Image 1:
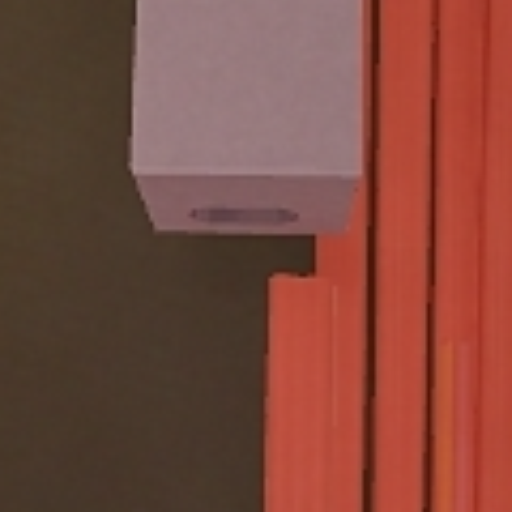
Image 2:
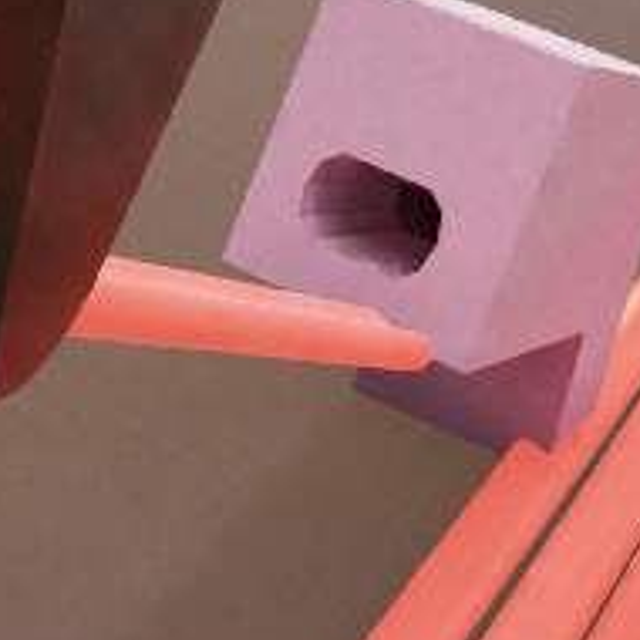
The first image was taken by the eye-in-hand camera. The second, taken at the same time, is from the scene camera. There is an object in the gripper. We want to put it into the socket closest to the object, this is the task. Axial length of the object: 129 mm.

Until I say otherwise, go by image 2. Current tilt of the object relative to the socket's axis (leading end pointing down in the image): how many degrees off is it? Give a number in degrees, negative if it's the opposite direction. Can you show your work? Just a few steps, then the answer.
Leading end at (388, 339)
50 mm back along its center line: (124, 298)
If it were straight, that would be at (83, 419)
The difference has a component of 113.6 px up in the image
At about 21.22 px/mm, that's 113.6 / 21.22 = 5.4 mm
Its back end leans asin(5.4 / 50) = 6° that way, so its leading end points down in the image
Final answer: 6
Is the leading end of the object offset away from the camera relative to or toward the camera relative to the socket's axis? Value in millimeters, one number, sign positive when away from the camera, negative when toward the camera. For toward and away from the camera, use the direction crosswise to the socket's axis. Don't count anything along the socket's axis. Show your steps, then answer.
Image 2: leading end at (388, 339), socket at (369, 215)
Image 1: leading end at (302, 279), socket at (243, 216)
Let g be the gap along the axis, d the offset away from image 2's camera, and s the offset downward in image 2
s ≈ 8.9 mm
In image 2 it looks -0.7 mm out along the axis: 0.3 g + 0.95 d - 0.1 s = -0.7
In image 1 it looks 6.3 mm out along the axis: 0.97 g + 0.13 d + 0.19 s = 6.3
Solving: g = 4.9 mm, d = -1.4 mm
Final answer: -1.4
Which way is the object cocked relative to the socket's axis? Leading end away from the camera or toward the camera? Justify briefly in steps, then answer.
Leading end at (388, 339)
50 mm back along its center line: (124, 298)
If it were straight, that would be at (83, 419)
The difference has a component of 57.1 px toward the camera
At about 19.14 px/mm, that's 57.1 / 19.14 = 3.0 mm
Its back end leans asin(3.0 / 50) = 3° that way, so its leading end points away from the camera
Final answer: away
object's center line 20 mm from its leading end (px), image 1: (299, 474)
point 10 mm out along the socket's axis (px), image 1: (241, 316)
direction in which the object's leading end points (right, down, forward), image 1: [0.01, -0.95, 0.33]
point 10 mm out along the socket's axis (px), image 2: (325, 218)
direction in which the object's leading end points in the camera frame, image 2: [0.41, 0.12, 0.91]
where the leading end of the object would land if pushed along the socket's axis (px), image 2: (408, 334)
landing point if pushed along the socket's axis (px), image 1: (303, 231)
